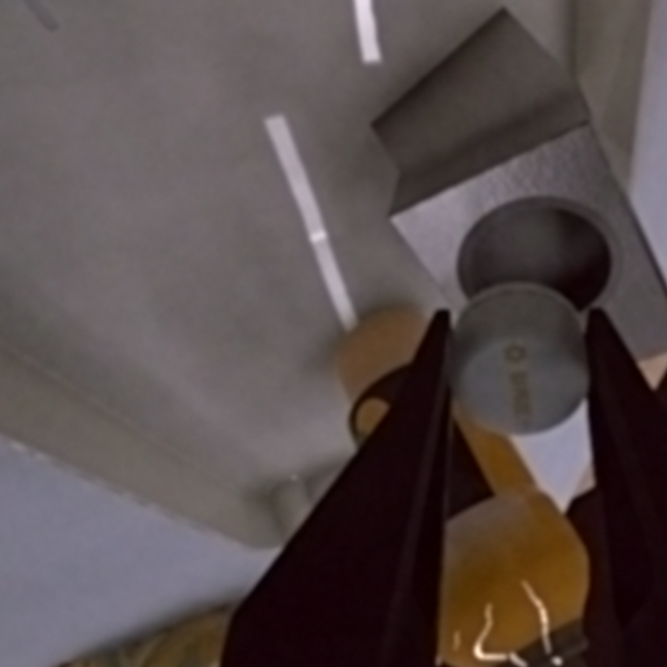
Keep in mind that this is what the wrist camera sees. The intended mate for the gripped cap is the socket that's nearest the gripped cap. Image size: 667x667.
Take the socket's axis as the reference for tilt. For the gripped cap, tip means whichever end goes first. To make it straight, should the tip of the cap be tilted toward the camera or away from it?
The tip should be tilted 6° toward the camera.

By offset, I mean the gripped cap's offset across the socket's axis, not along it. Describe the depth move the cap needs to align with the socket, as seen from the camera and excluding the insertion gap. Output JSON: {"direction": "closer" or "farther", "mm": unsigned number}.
{"direction": "closer", "mm": 8}

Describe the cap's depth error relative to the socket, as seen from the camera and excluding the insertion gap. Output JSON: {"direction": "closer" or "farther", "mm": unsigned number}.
{"direction": "farther", "mm": 8}
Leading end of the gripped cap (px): [517, 336]
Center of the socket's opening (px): [539, 269]
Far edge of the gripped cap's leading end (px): [520, 386]
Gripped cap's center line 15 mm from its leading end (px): [519, 376]
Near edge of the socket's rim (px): [537, 206]
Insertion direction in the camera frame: [0.03, -0.62, 0.78]
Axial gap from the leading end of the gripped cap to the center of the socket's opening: 16 mm
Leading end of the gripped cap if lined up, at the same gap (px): [542, 310]
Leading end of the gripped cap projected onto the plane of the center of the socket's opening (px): [516, 294]
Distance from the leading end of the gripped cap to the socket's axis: 10 mm
